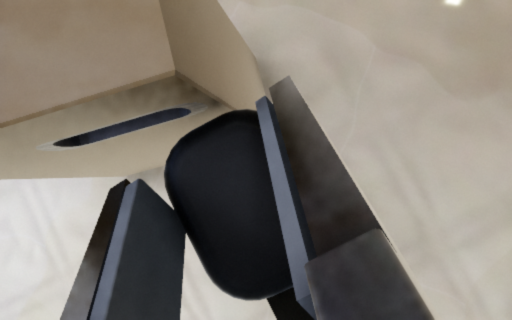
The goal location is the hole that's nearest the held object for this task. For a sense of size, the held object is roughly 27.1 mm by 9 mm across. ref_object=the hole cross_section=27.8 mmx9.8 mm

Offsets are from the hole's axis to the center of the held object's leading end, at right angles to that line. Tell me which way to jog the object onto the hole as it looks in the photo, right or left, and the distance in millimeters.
Left, 16.3 millimeters
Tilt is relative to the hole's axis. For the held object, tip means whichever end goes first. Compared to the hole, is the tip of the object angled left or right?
Left.
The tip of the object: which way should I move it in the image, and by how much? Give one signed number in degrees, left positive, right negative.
-13°
